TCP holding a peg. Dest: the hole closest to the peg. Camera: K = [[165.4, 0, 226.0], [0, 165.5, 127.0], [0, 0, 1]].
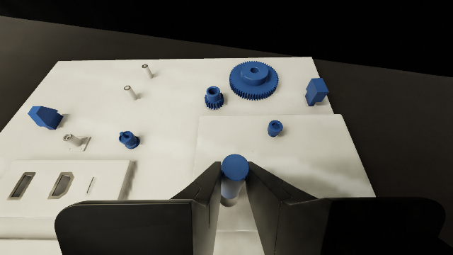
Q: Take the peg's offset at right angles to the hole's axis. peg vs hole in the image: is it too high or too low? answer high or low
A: high
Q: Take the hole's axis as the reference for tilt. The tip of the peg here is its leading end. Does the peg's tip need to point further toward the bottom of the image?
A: No
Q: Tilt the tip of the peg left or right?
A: Right
